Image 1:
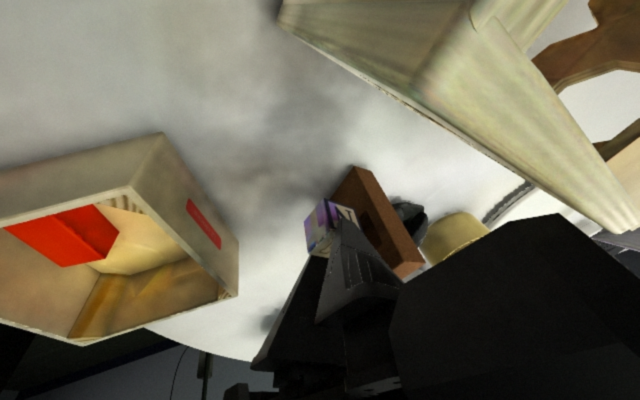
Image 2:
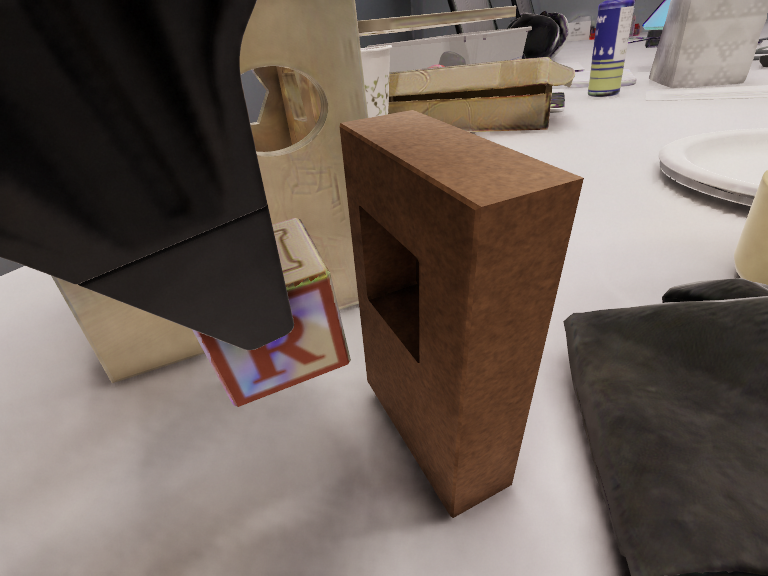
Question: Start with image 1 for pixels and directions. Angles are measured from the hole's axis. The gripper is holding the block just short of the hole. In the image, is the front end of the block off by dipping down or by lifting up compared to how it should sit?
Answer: down

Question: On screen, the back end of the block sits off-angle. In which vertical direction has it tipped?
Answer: Up

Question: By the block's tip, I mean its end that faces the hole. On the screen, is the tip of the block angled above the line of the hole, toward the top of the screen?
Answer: No

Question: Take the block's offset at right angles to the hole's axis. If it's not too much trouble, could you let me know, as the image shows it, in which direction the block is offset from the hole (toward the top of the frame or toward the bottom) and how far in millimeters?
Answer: Toward the top of the frame, 1.2 mm

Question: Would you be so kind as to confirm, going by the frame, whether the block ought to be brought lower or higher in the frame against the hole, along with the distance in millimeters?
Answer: Lower, 1.2 mm

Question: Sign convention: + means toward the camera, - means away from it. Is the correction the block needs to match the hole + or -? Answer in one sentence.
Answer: The correction is -.

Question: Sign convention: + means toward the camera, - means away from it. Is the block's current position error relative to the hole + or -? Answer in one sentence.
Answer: The error is +.

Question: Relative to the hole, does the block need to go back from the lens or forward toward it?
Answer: Back from the lens, 4.0 mm.
